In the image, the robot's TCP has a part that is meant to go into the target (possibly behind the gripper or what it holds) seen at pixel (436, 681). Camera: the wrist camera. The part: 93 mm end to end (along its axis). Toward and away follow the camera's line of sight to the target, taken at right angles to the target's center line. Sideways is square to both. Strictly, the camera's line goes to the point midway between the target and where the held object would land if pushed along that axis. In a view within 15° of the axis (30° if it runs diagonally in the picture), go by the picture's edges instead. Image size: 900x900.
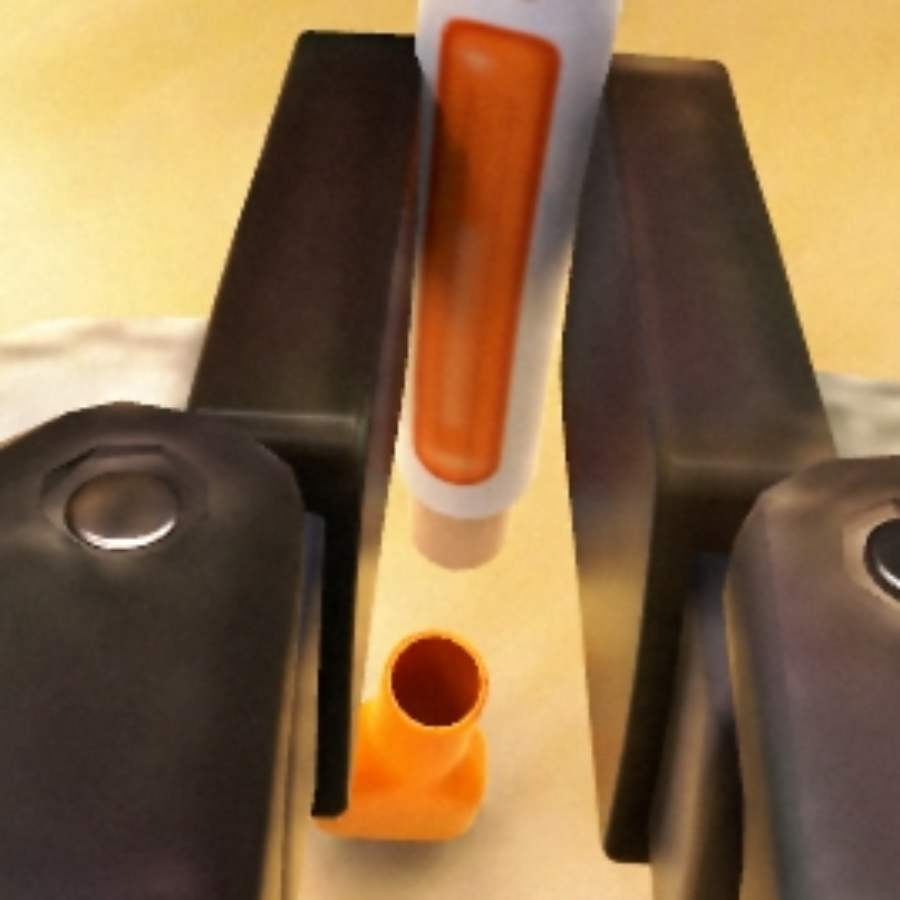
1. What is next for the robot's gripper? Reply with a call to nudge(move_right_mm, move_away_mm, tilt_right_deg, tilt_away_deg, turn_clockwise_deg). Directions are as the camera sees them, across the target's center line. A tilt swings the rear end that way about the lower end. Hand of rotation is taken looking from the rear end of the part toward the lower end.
nudge(2.2, 2.2, 5, -2, 0)
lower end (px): (453, 563)
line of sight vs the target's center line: 18°
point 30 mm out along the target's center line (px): (478, 572)
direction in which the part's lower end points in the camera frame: [-0.04, 0.61, 0.79]
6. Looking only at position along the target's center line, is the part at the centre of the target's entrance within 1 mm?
no
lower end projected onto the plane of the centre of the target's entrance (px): (407, 693)
